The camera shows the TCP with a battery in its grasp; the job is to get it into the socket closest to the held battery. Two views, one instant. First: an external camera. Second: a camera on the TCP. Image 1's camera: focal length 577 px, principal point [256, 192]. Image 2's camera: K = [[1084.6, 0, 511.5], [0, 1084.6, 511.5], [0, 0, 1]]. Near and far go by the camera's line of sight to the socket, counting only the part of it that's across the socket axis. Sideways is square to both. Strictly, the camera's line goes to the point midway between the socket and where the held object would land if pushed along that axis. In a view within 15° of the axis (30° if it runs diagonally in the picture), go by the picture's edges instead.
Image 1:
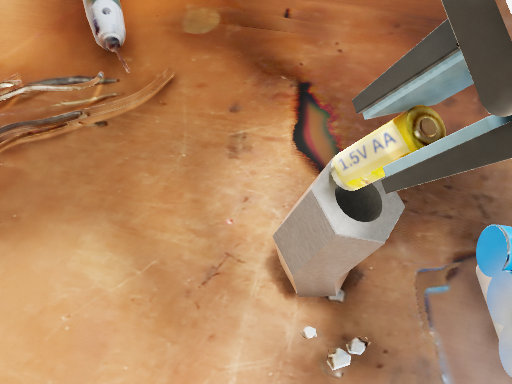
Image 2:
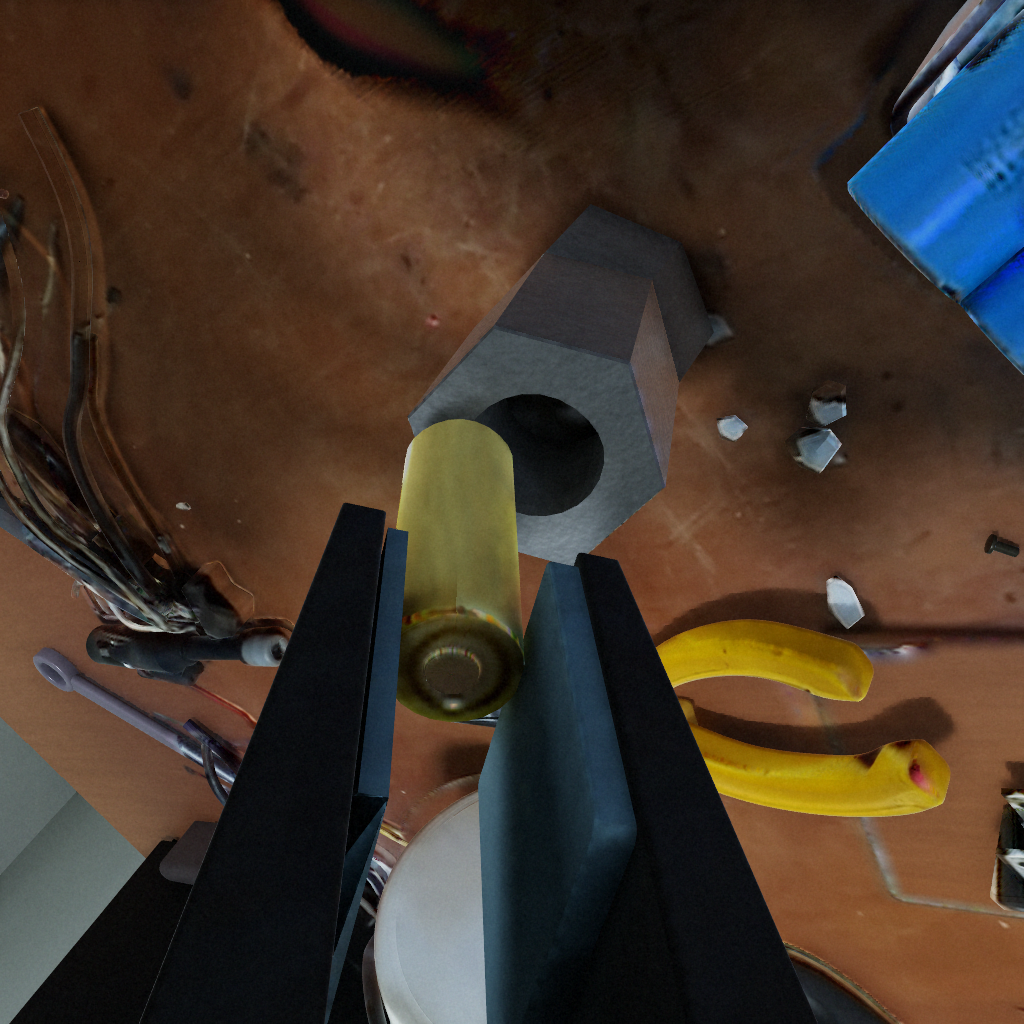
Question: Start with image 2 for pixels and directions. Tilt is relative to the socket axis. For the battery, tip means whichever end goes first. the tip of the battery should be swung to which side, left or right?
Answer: right

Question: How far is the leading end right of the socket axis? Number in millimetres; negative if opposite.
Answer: -8.6

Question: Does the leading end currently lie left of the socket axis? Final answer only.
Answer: Yes
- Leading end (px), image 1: [348, 171]
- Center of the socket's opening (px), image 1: [359, 197]
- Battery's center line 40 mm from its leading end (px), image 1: [417, 132]
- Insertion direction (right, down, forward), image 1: [-0.29, 0.44, 0.85]
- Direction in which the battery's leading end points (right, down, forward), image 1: [-0.36, 0.25, 0.90]
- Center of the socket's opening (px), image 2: [534, 453]
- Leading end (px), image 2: [459, 460]
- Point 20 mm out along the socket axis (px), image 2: [507, 517]
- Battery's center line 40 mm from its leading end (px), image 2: [452, 640]
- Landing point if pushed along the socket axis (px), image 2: [466, 448]
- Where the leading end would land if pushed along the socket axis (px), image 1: [342, 177]

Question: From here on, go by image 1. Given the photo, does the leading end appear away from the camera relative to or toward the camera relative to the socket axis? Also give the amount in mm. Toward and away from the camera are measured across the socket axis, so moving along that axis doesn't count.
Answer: Away, 1.6 mm

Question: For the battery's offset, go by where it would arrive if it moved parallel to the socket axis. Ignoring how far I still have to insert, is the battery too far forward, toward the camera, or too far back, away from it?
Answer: It's too far back.
